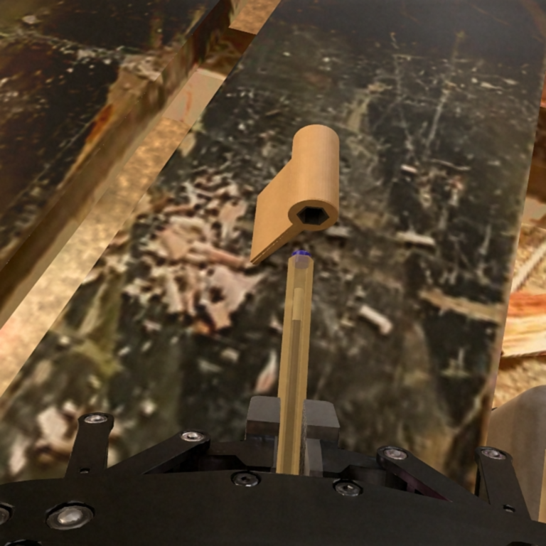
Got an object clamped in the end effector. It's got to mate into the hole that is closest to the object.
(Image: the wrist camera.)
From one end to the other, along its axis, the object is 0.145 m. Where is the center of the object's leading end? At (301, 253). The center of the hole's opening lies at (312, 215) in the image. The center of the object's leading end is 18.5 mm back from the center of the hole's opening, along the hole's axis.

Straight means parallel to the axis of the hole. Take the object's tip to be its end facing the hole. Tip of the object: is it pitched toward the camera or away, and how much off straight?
Toward, 7°

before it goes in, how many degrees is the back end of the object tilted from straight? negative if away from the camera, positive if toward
-7°

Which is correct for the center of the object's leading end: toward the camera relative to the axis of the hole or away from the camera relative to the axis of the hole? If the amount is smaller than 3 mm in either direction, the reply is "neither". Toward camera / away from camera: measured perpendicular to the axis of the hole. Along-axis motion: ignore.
toward

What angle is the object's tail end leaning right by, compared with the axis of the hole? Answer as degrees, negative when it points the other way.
-1

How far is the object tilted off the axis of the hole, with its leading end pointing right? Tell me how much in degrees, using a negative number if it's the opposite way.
1
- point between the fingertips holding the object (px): (289, 429)
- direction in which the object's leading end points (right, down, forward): [0.09, -0.91, 0.41]
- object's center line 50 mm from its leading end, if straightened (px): (292, 416)
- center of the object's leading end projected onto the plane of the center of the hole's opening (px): (304, 207)
